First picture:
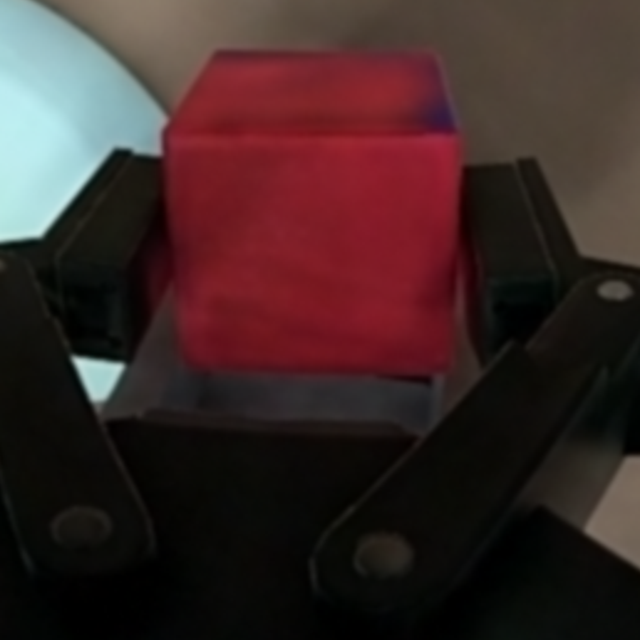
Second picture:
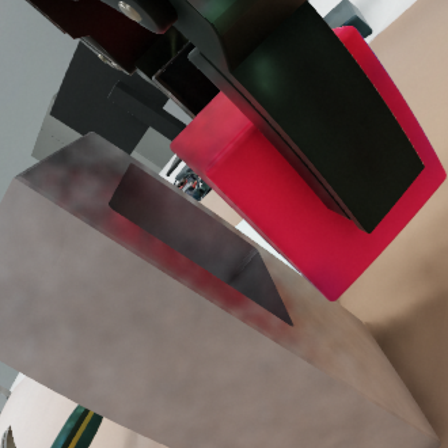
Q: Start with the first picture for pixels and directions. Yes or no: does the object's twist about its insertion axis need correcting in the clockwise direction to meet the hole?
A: Yes
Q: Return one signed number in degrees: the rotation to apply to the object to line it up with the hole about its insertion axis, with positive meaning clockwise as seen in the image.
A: 7
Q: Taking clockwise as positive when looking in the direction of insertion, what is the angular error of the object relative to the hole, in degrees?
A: -7°
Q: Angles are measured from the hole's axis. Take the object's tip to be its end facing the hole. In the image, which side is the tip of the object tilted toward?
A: Right
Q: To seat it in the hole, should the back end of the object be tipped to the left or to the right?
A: right
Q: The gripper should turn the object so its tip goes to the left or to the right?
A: So the tip goes to the left.
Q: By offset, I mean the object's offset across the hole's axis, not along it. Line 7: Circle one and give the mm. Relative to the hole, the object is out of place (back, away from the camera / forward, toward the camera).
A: Back, away from the camera, 7.2 mm
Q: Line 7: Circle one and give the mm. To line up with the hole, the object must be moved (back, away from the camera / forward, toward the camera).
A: Forward, toward the camera, 7.2 mm
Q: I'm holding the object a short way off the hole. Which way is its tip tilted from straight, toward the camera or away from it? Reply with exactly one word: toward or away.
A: toward
